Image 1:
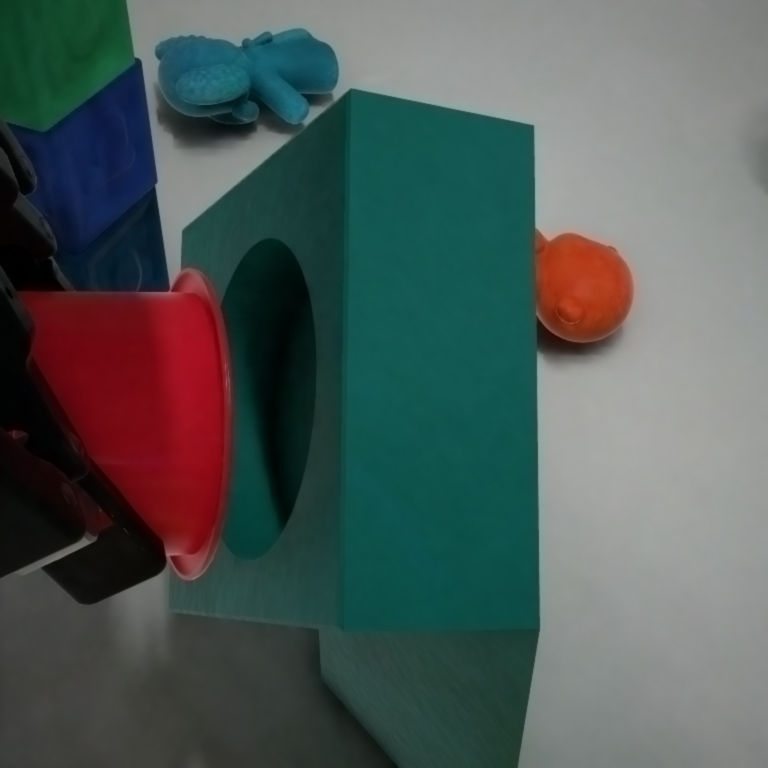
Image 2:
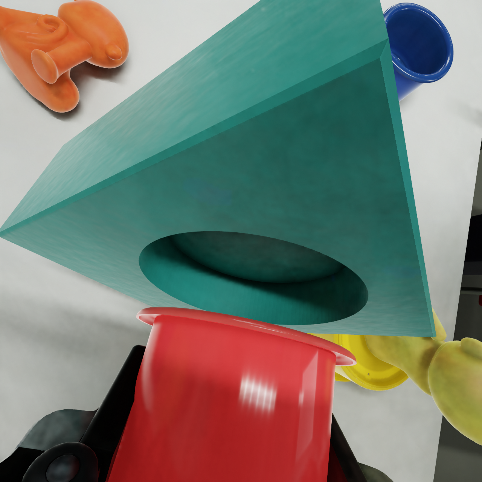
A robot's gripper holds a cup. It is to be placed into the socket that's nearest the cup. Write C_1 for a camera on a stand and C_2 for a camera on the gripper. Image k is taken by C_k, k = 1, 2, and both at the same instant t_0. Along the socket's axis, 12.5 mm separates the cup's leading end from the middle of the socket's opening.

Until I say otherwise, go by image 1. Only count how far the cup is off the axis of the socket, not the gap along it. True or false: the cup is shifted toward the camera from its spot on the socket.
False
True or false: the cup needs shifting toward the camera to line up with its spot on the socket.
True
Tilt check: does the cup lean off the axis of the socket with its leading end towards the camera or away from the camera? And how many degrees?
4° towards
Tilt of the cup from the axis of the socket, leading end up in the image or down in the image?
Up
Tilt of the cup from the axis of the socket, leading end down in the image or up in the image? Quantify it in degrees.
4° up
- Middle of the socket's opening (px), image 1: [253, 398]
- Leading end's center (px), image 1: [195, 423]
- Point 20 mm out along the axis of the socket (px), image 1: [168, 392]
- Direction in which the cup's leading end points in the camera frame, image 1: [0.92, 0.01, 0.38]
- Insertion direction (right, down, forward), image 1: [0.90, 0.08, 0.44]
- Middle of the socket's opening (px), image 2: [248, 292]
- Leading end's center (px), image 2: [243, 334]
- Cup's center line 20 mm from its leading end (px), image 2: [231, 401]
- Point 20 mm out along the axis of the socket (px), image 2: [237, 354]
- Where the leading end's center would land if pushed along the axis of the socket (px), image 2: [249, 299]
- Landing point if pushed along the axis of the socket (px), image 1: [247, 426]
